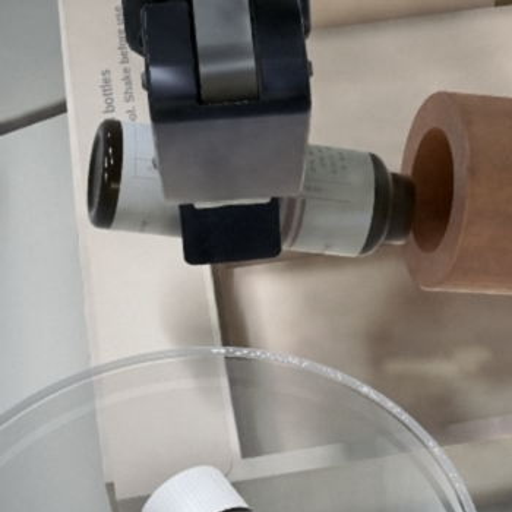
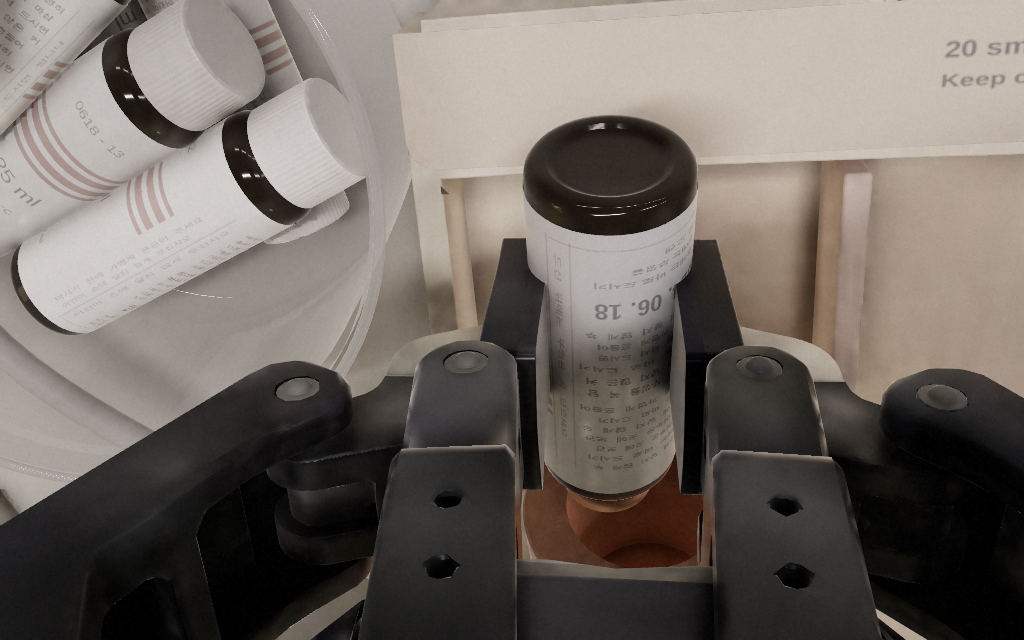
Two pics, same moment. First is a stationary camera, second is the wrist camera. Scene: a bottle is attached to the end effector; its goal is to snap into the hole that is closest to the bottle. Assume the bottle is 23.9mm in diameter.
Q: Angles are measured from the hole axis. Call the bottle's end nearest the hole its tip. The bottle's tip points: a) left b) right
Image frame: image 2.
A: a

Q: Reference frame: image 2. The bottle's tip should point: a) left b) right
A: b

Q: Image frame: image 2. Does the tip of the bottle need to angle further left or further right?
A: Further right

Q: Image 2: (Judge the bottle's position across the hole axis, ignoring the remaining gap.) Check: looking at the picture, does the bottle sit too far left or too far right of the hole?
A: Too far left

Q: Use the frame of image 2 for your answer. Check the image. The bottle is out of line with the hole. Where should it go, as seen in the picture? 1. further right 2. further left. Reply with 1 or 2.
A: 1
